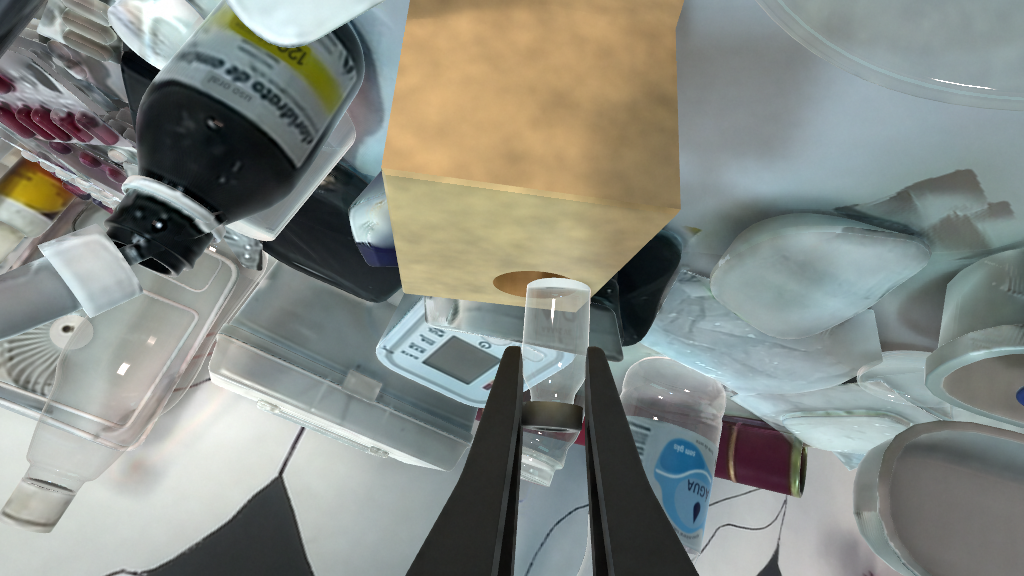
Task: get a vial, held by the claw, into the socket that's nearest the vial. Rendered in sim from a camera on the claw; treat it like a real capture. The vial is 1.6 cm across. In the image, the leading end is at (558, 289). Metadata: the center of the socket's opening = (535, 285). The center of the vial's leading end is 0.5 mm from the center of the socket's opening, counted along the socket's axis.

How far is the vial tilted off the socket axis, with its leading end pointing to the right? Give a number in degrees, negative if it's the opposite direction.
0
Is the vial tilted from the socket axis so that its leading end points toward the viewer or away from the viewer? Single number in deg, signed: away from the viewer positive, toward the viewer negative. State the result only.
2
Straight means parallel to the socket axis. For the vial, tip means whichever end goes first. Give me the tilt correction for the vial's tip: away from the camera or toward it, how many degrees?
Toward the camera, 2°
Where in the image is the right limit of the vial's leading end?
(590, 291)
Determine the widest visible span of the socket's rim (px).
85 px
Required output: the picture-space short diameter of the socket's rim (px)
27 px
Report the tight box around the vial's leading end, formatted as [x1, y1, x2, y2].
[526, 277, 590, 299]
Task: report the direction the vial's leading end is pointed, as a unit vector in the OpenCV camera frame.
[0.08, -0.94, 0.34]
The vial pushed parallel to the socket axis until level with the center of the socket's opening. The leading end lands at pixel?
(558, 287)
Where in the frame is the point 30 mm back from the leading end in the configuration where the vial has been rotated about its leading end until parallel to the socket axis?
(552, 410)
